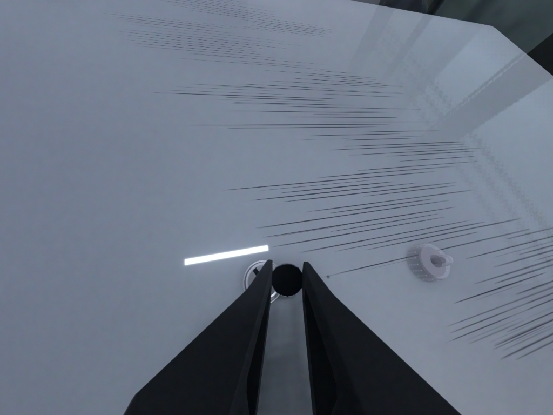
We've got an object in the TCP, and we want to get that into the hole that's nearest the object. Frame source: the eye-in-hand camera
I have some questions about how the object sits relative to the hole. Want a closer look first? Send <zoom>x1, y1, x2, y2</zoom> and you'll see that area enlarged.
<zoom>210, 230, 310, 330</zoom>
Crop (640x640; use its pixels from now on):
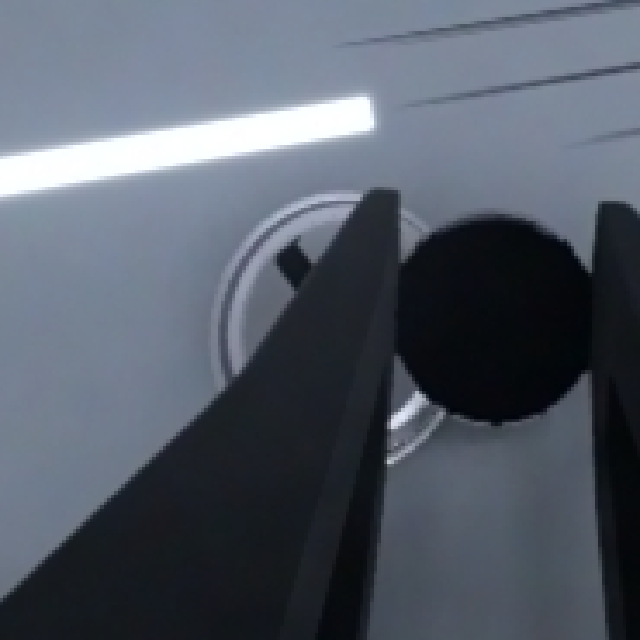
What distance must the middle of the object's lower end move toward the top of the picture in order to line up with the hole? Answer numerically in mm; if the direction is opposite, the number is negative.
-2
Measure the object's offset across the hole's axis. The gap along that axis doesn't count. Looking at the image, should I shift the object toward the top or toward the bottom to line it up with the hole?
Shift it toward the bottom of the image.
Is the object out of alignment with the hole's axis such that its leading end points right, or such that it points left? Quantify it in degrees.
Can't tell exactly from this view: somewhere between 8° right and 36° right. A closer look or another angle would help.
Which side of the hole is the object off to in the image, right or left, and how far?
Right, 13 mm
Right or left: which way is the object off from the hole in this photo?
It's off to the right.
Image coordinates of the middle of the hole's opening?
(347, 327)
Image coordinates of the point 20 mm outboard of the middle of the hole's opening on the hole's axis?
(370, 327)
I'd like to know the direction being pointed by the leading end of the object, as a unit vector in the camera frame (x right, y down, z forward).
[0.04, 0.03, 1.00]
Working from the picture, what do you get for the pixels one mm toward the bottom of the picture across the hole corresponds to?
10.0
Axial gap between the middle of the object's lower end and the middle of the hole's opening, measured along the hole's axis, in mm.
Can't tell exactly when looking along the axis: roughly 7 to 21 mm. A side view would help.
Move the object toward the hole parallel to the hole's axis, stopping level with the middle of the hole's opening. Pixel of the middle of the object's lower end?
(460, 310)
